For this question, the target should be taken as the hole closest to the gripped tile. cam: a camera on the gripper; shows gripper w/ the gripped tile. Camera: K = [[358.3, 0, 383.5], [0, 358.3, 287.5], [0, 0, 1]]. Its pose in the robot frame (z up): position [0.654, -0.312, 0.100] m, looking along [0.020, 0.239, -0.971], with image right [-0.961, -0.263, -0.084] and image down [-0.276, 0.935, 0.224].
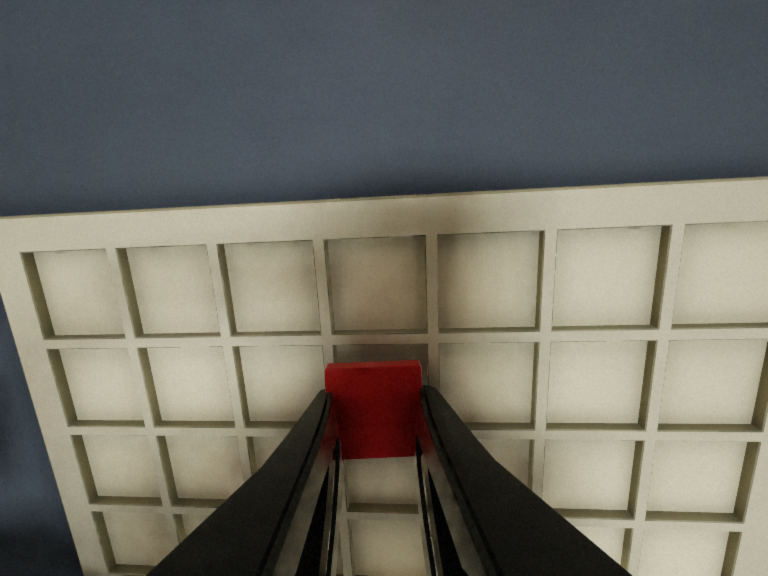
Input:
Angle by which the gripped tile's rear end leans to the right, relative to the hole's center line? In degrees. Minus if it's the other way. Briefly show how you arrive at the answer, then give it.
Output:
Leading end at (374, 405)
10 mm back along its center line: (374, 423)
If it were straight, that would be at (370, 427)
The difference has a component of 3.9 px to the right
At about 4.04 px/mm, that's 3.9 / 4.04 = 1.0 mm
Its rear end leans asin(1.0 / 10) = 6° that way, so its leading end points to the left
Final answer: 6

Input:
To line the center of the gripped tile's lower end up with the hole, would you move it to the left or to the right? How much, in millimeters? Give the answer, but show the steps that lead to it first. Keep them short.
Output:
Leading end at (374, 405), hole at (382, 387)
Gap along the axis ≈ 5.2 mm
Pushed straight in, it lands at (376, 395)
Its miss has a component of 4.0 px to the left
Scale that way ≈ 3.47 px/mm
Offset = 4.0 / 3.47 = 1.2 mm
Final answer: Right, 1.2 mm

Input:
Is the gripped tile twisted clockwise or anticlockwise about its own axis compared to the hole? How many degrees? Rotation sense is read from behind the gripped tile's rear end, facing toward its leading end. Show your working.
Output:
Across its leading end, its midline runs from (328, 407) to (420, 403)
Matched to the hole, that would run from (328, 408) to (420, 402)
So it's rolled about 1° clockwise
Final answer: Clockwise, 1 deg

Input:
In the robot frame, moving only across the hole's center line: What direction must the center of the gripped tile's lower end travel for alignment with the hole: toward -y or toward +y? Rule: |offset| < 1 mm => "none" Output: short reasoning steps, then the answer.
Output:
Move to the right ≈ 1.1 mm, along [-1.00, -0.09, 0.00]
Move away from the viewer ≈ -2.8 mm, along [-0.09, 1.00, 0.00]
y: 1.1 × -0.09 + -2.8 × 1.0 = -2.9 mm
Final answer: -y

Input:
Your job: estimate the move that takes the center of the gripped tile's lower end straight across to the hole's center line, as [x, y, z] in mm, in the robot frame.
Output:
[-0.9, -2.9, 0.0]

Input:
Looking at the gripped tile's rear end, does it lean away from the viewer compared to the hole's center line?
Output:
No

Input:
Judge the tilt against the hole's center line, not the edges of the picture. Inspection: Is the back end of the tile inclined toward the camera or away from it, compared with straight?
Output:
The back end is inclined 7° toward the camera.

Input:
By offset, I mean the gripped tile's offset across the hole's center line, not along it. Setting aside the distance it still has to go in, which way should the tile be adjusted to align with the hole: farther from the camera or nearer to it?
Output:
Nearer

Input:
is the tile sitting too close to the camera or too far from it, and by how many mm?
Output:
too far from the camera, 2.8 mm

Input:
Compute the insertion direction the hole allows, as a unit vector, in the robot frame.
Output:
[0.00, 0.00, -1.00]

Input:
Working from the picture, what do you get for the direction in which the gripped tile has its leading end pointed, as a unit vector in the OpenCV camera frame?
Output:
[-0.03, -0.12, 0.99]

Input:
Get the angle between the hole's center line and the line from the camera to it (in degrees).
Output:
29 deg

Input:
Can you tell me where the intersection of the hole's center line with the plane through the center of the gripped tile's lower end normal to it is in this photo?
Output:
(380, 397)

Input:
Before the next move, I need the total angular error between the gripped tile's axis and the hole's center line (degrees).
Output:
9 deg
